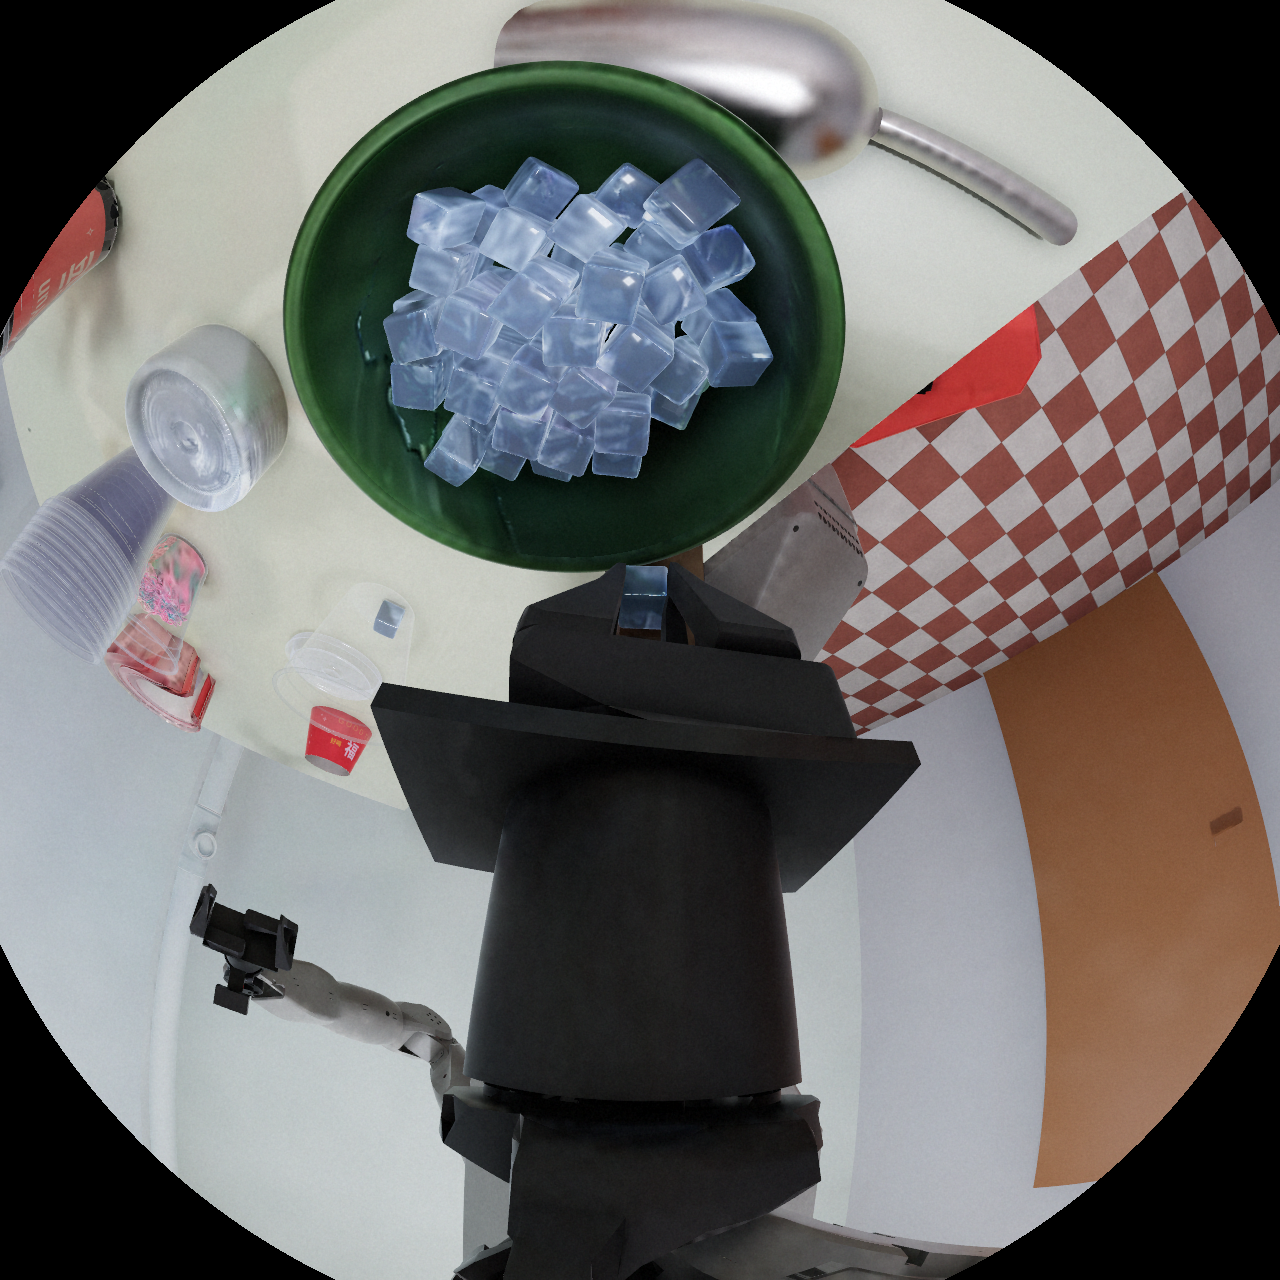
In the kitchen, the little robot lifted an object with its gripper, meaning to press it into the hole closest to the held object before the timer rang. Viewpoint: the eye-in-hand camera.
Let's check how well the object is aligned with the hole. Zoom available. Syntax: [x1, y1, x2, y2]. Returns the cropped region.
[610, 570, 710, 670]
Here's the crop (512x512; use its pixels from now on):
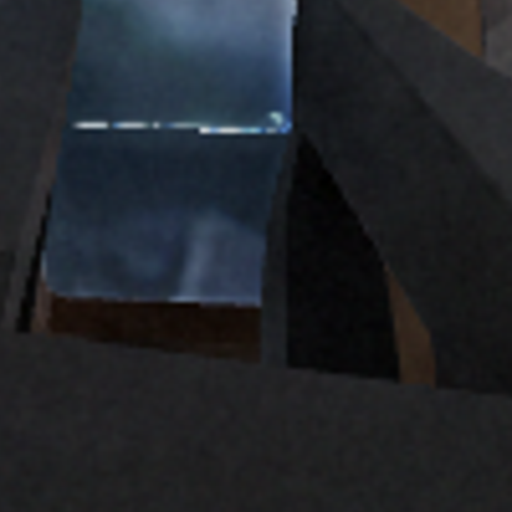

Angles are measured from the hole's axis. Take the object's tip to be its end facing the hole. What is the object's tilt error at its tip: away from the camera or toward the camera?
The tip is off by 5° toward the camera.

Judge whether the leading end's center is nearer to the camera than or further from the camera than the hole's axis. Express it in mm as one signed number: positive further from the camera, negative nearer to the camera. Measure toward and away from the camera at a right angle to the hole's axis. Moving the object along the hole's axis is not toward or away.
-0.2

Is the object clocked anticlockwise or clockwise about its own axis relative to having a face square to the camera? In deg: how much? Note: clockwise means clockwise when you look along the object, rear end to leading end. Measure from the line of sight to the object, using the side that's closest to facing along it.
clockwise, 2 deg

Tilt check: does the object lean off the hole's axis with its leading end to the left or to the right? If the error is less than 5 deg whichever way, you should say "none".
none

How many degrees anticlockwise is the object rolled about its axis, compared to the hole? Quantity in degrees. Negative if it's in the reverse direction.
+1
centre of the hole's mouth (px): [171, 239]
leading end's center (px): [172, 225]
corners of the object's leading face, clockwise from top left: [59, 140], [295, 148], [292, 316], [41, 307]
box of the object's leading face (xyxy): [41, 140, 295, 316]
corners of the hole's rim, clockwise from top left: [54, 139], [302, 155], [296, 347], [32, 330]
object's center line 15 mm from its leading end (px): [173, 77]
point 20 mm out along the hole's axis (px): [180, 59]
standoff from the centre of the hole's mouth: 2.0 mm
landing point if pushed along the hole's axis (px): [171, 242]
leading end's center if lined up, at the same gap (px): [172, 223]
